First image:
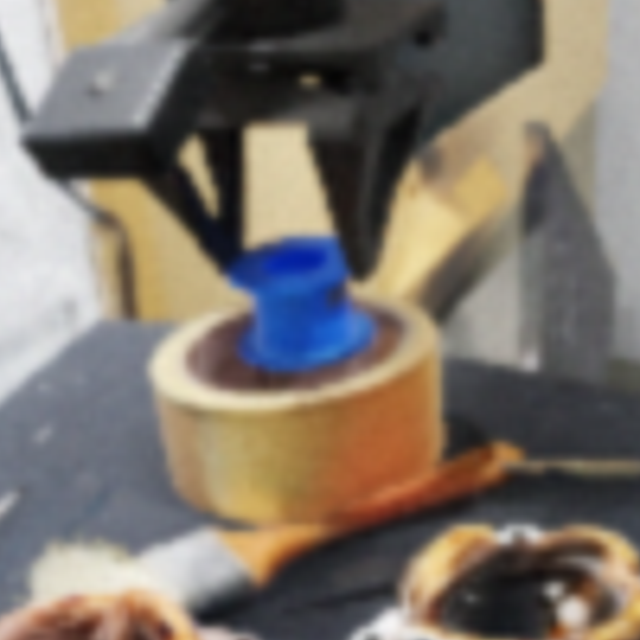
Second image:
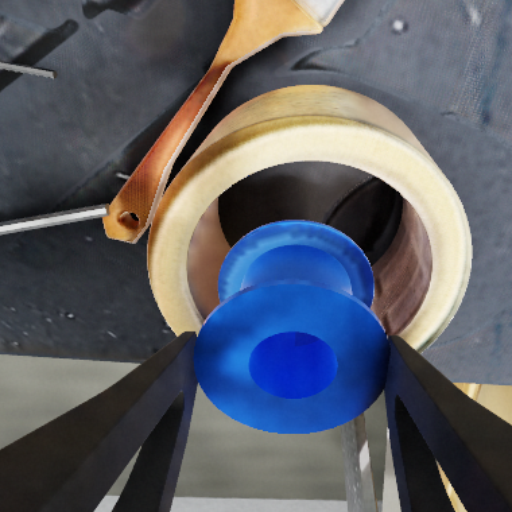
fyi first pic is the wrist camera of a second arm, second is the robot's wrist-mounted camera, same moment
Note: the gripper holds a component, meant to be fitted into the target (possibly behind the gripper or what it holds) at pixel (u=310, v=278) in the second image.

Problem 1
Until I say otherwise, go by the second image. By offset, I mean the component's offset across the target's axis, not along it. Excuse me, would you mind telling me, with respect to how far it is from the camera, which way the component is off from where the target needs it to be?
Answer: Too far from the camera

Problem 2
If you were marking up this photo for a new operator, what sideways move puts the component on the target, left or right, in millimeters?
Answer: Right, 4.3 mm
